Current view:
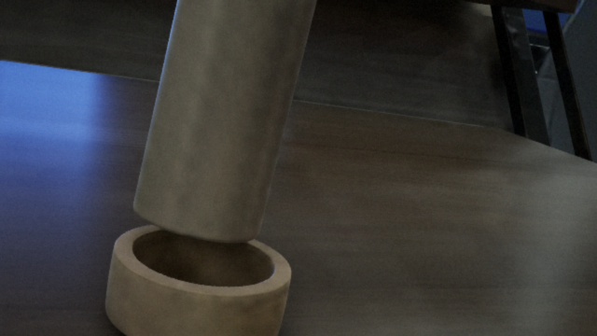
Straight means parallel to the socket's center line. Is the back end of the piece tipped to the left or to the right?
right
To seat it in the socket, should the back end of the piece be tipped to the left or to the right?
left
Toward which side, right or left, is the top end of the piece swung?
right
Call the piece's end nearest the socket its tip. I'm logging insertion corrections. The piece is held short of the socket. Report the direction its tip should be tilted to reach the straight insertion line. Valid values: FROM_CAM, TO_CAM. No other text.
FROM_CAM
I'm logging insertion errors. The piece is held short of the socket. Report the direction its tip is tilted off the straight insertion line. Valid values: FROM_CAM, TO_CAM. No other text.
TO_CAM
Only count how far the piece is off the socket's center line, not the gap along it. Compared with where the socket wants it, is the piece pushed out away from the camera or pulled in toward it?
Pushed out
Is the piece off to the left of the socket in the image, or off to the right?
It's off to the left.
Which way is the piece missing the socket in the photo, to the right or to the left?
It's missing it to the left.
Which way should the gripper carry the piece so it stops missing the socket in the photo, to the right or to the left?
It should carry it to the right.
